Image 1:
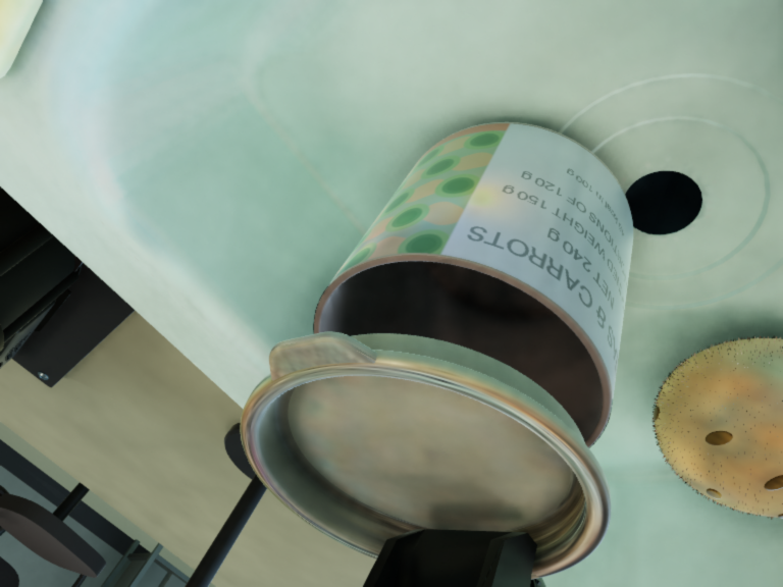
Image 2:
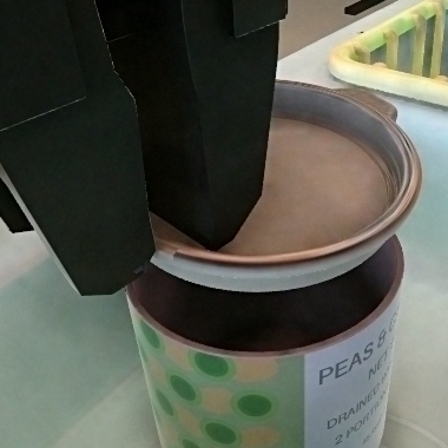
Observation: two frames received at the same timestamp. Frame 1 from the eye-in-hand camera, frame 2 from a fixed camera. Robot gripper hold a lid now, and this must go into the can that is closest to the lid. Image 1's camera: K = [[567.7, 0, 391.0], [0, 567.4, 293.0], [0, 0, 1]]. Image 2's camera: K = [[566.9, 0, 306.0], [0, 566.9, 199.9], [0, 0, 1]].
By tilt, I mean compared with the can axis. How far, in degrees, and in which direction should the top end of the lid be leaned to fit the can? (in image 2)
2° to the left
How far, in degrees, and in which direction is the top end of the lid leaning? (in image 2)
2° to the right
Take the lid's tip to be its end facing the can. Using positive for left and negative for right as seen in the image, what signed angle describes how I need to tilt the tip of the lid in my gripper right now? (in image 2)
-2°
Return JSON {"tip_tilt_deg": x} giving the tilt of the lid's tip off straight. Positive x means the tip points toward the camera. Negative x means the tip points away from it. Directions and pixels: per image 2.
{"tip_tilt_deg": -6}
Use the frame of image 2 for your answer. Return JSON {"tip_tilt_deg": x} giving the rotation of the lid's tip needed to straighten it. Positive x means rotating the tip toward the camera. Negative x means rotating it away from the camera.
{"tip_tilt_deg": 6}
